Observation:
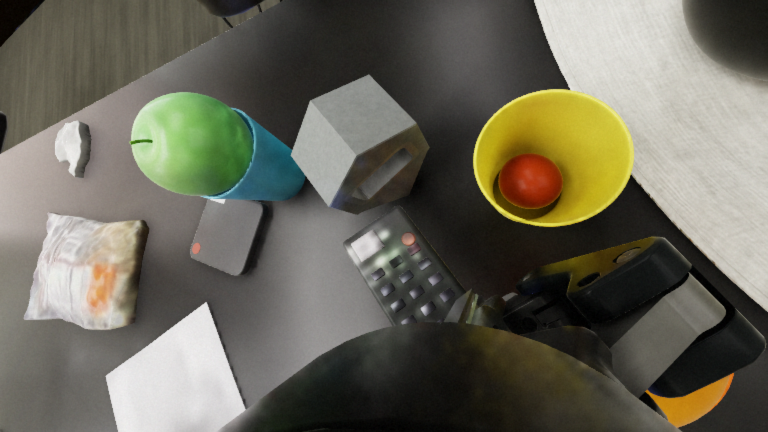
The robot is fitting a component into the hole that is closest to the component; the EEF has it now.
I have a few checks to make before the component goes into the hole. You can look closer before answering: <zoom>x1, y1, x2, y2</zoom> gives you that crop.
<zoom>230, 130, 460, 360</zoom>
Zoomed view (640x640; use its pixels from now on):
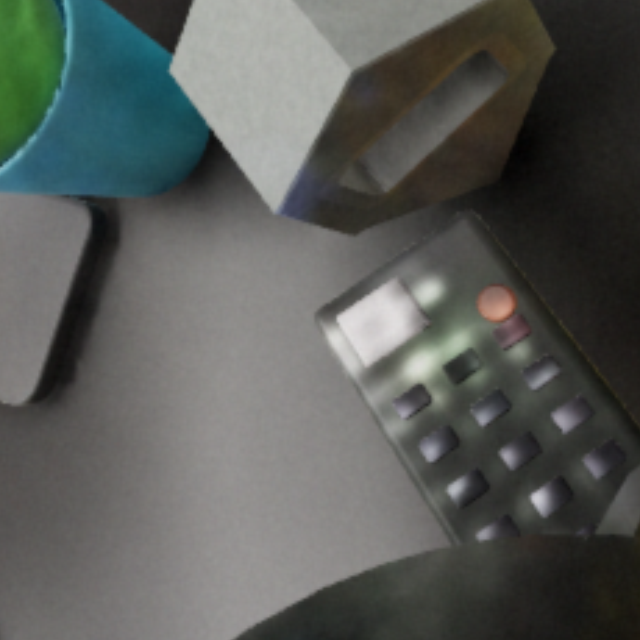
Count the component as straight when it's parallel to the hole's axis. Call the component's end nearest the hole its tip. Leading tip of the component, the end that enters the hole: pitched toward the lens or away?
Away
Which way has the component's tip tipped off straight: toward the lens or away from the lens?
Away from the lens, by 6°.
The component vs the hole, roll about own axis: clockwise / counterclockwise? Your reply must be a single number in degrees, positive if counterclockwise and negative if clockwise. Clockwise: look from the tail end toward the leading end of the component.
-14
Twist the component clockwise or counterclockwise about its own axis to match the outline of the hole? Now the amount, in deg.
14° counterclockwise
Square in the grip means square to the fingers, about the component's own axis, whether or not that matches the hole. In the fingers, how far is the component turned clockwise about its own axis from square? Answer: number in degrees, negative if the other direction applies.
+9
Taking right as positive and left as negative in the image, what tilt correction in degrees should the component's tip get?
-3°
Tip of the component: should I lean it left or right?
Left.
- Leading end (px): (400, 270)
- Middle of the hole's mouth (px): (426, 127)
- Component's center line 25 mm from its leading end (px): (458, 354)
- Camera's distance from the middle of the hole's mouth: 20.4 cm
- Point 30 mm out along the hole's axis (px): (501, 215)
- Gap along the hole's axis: 25.3 mm
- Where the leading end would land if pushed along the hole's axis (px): (340, 193)
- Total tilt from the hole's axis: 6°
